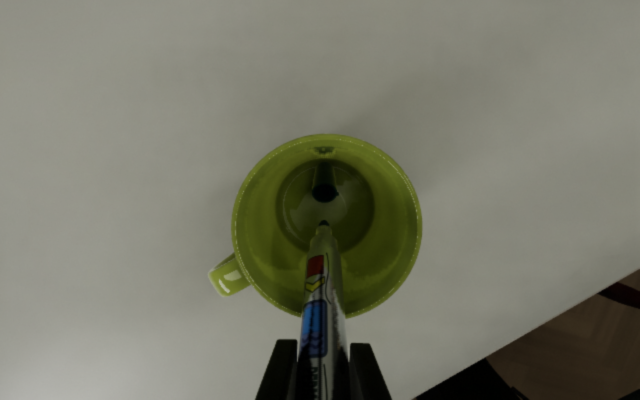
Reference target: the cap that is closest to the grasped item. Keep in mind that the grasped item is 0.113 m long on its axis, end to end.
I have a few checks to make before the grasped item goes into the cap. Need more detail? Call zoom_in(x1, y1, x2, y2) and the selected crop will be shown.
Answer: zoom_in(250, 150, 370, 270)
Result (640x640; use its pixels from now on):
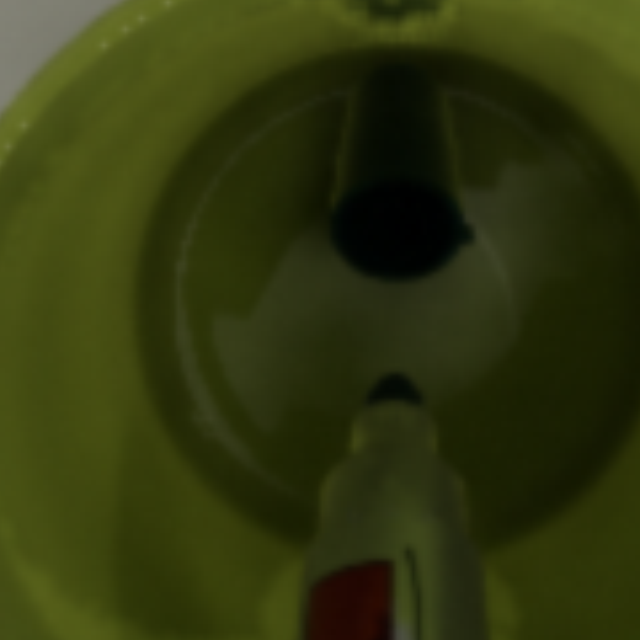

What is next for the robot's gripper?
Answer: It's lined up and straight, so guide it straight in.

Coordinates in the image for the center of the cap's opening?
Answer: (397, 230)

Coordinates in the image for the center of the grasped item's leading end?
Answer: (394, 381)

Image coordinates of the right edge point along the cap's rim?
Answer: (455, 230)

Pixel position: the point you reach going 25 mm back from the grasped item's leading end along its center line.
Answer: (393, 568)

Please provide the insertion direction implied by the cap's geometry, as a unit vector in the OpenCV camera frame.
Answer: [0.02, -0.64, 0.77]

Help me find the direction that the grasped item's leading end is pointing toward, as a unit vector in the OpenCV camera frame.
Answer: [0.02, -0.64, 0.77]

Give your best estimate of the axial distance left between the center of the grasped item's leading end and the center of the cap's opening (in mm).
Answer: 29.6 mm

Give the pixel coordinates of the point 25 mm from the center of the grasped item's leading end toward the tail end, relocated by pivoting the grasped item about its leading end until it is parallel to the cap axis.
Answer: (392, 569)

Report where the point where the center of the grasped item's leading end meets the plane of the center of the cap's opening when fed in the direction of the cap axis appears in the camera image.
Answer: (396, 217)

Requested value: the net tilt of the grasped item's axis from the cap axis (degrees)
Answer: 0.5°
